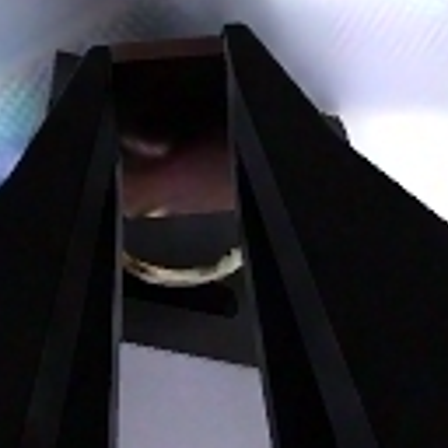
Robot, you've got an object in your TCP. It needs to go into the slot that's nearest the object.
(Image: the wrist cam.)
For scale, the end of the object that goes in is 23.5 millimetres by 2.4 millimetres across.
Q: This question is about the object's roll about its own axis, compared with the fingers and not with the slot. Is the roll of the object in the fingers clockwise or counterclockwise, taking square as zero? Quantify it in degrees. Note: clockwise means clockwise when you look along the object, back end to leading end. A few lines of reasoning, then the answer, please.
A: Across its leading end, its midline runs from (149, 286) to (221, 280)
Square in the fingers, that would run from (149, 285) to (221, 281)
So it's rolled about 1° counterclockwise
Answer: Counterclockwise, 1°
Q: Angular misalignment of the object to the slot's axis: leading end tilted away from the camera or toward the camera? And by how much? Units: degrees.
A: Away, 15°
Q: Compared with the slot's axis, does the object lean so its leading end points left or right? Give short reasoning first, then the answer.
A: Leading end at (185, 283)
30 mm back along its center line: (174, 142)
If it were straight, that would be at (248, 127)
The difference has a component of 62.4 px left
At about 7.23 px/mm, that's 62.4 / 7.23 = 8.6 mm
Its back end leans asin(8.6 / 30) = 17° that way, so its leading end points right
Answer: Right
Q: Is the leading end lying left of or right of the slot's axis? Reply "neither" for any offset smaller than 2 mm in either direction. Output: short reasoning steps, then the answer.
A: Leading end at (185, 283), slot at (155, 286)
Gap along the axis ≈ 3.0 mm
Pushed straight in, it lands at (180, 297)
Its miss has a component of 27.1 px right
Scale that way ≈ 6.56 px/mm
Offset = 27.1 / 6.56 = 4.1 mm
Answer: Right
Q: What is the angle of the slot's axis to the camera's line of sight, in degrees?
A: 46°
